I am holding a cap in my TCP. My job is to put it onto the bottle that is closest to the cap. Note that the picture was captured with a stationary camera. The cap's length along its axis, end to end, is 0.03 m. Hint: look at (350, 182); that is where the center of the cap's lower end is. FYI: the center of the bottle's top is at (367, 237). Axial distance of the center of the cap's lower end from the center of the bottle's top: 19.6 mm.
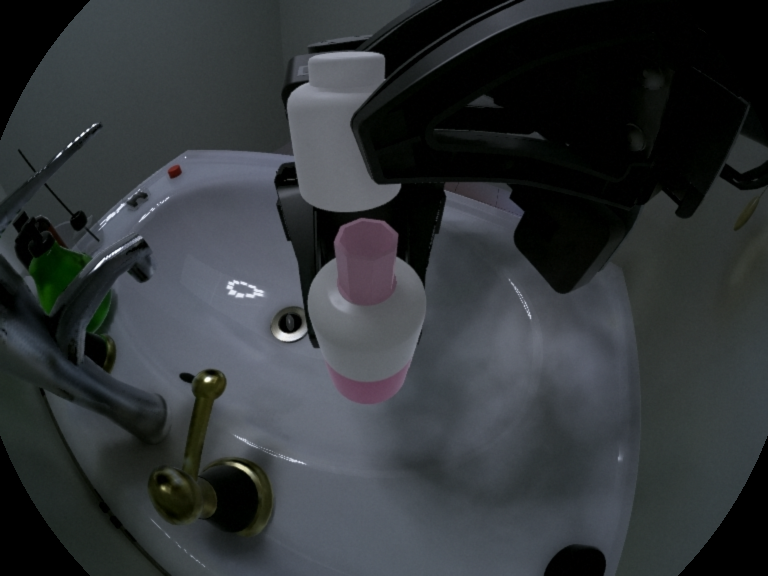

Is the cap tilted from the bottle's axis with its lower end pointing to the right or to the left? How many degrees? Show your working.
Lower end at (350, 182)
20 mm back along its center line: (347, 99)
If it were straight, that would be at (348, 99)
The difference has a component of 1.2 px to the left
At about 5.11 px/mm, that's 1.2 / 5.11 = 0.2 mm
Its top leans asin(0.2 / 20) = 1° that way, so its lower end points to the right
So: right, 1°
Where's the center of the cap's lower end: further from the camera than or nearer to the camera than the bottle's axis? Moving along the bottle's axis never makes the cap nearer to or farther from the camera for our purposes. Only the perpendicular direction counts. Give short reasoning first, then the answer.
Lower end at (350, 182), bottle at (367, 237)
Gap along the axis ≈ 19.6 mm
Pushed straight on, it lands at (352, 242)
Its miss has a component of 4.7 px nearer to the camera
Scale that way ≈ 2.4 px/mm
Offset = 4.7 / 2.4 = 2.0 mm
So: nearer
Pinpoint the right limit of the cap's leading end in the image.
(400, 181)
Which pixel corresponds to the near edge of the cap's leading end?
(349, 211)
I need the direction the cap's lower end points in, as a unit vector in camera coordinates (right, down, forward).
[-0.03, 0.61, 0.79]
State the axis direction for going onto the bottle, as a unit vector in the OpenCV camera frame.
[-0.05, 0.61, 0.79]
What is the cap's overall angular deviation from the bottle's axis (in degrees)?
1°
